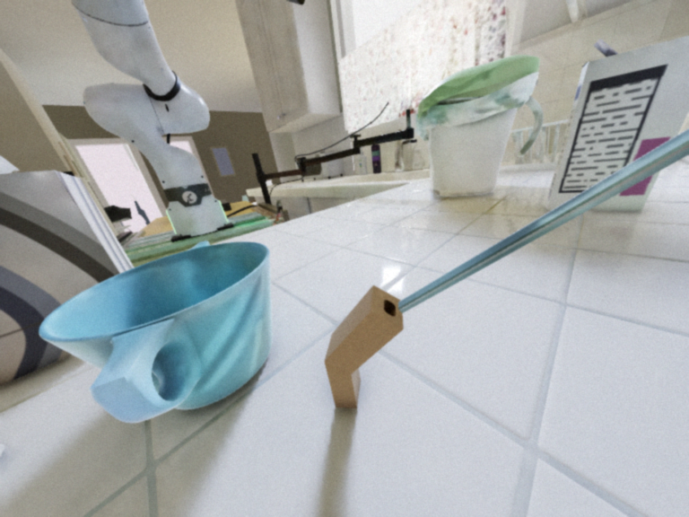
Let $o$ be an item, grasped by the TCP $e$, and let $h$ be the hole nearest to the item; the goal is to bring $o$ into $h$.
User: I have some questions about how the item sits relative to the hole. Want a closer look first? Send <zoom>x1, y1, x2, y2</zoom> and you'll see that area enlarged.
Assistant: <zoom>360, 250, 480, 370</zoom>
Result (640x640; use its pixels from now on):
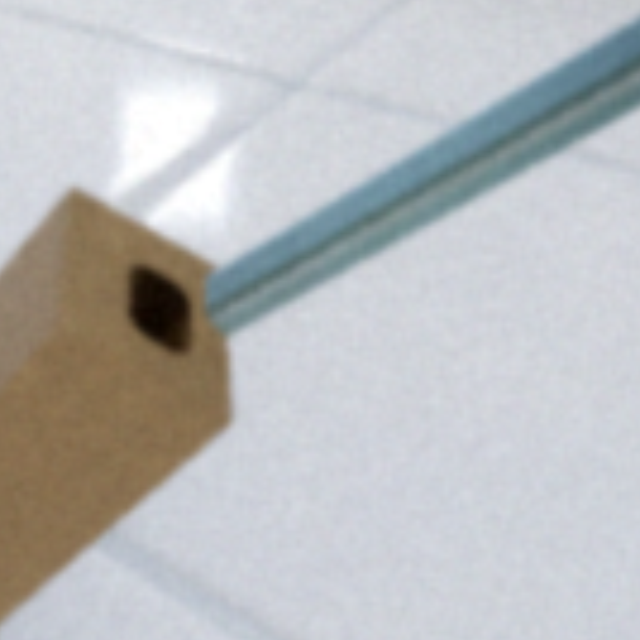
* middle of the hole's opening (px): (160, 308)
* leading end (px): (219, 305)
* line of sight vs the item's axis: 62°
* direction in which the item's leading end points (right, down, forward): [-0.63, 0.57, 0.53]
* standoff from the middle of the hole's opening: 4.5 mm
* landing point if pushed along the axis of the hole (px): (179, 343)

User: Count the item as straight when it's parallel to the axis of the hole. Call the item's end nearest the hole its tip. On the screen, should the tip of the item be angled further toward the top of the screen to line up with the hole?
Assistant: No

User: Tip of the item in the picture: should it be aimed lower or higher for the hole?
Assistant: lower

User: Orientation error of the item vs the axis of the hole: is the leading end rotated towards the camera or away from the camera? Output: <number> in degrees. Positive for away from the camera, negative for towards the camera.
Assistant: -4

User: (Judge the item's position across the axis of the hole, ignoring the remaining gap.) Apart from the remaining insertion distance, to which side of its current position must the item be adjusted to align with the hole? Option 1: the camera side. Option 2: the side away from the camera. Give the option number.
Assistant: 2

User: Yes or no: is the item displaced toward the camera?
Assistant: Yes
